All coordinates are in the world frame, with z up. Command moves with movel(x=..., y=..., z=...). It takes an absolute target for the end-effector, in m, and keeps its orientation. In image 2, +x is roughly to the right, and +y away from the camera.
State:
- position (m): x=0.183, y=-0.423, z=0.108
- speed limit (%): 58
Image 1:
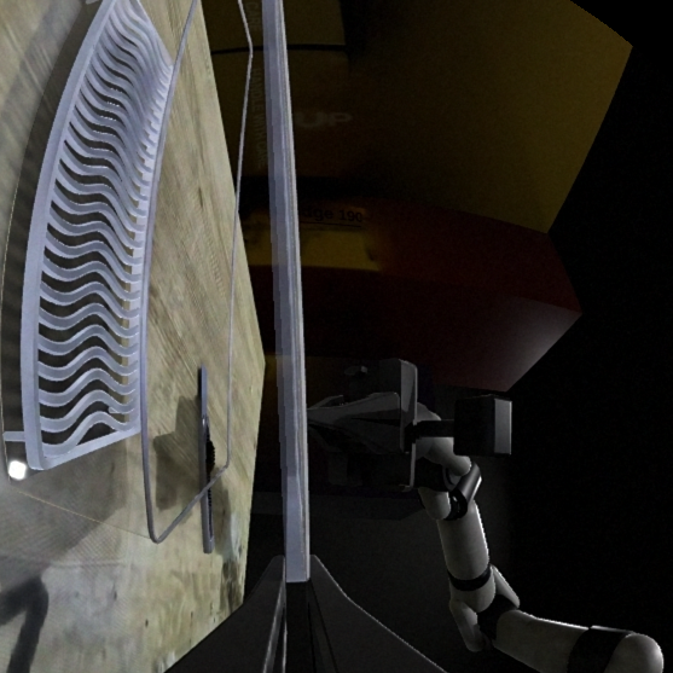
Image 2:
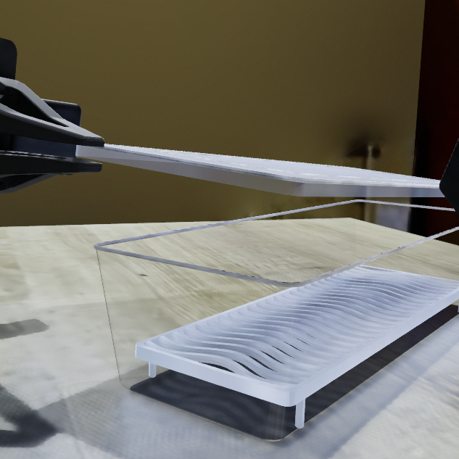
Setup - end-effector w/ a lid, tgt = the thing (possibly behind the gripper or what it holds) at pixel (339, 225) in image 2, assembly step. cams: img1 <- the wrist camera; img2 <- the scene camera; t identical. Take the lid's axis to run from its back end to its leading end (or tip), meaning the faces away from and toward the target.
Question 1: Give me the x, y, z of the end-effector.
x=0.183, y=-0.423, z=0.108
